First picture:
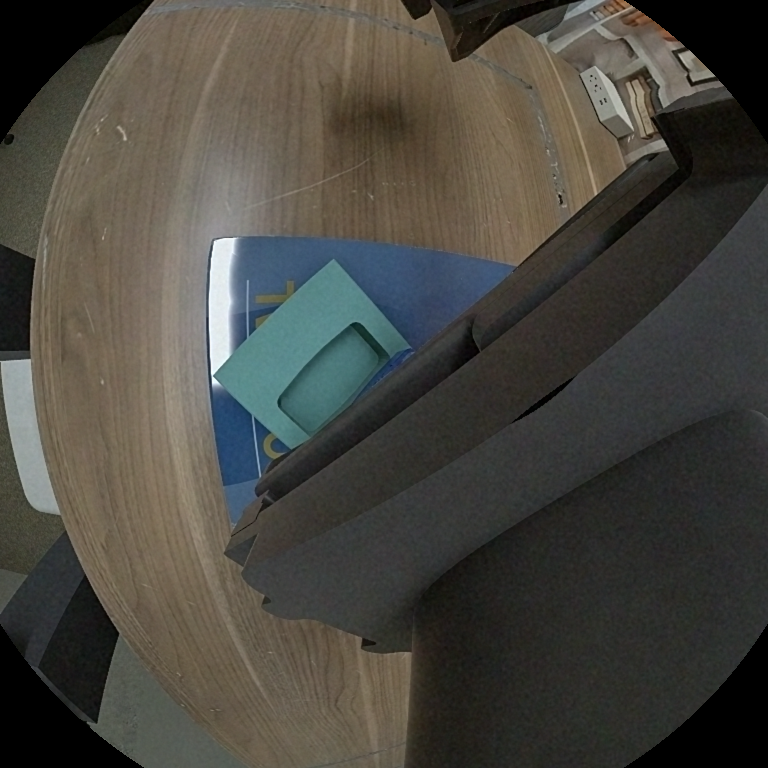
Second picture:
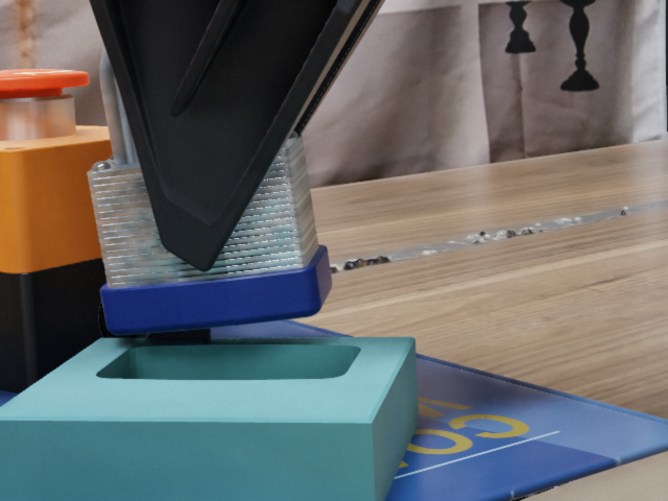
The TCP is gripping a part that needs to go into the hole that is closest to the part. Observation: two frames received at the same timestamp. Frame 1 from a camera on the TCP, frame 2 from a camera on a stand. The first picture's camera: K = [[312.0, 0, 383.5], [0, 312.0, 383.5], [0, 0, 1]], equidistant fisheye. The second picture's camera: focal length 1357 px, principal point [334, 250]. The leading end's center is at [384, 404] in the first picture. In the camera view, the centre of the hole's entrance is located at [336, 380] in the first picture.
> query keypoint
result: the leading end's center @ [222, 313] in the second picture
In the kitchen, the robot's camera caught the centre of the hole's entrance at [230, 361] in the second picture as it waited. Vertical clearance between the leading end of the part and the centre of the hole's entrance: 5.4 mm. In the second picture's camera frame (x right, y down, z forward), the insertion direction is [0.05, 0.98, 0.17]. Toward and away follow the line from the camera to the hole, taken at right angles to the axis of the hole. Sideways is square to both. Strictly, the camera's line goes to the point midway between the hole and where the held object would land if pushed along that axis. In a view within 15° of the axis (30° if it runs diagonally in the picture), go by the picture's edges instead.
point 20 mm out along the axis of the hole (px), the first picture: [347, 384]
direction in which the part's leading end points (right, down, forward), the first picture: [-0.39, 0.01, 0.92]
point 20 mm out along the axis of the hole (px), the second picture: [225, 272]
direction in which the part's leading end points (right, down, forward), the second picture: [0.14, 0.96, 0.22]
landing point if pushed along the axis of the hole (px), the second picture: [224, 335]
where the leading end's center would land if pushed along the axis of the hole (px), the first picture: [380, 402]

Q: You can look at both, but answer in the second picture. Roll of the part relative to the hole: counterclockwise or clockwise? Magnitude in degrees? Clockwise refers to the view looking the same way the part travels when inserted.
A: counterclockwise, 2.0°

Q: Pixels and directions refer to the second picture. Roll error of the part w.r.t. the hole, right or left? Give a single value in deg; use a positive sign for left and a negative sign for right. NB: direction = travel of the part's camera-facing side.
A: -2.0

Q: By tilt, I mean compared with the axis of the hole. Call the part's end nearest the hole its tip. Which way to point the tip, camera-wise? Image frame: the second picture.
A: Toward the camera.

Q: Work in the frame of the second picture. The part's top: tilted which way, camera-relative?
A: Toward the camera.

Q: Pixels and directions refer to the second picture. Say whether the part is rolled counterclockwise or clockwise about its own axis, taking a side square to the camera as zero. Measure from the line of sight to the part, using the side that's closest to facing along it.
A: clockwise

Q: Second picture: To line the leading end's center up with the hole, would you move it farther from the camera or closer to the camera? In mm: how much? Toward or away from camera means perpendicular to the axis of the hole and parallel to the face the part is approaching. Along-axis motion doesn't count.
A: closer, 25 mm

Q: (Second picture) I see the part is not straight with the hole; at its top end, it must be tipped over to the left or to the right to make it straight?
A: It must be tipped to the right.

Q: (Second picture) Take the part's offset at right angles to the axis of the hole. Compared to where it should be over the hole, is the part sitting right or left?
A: left
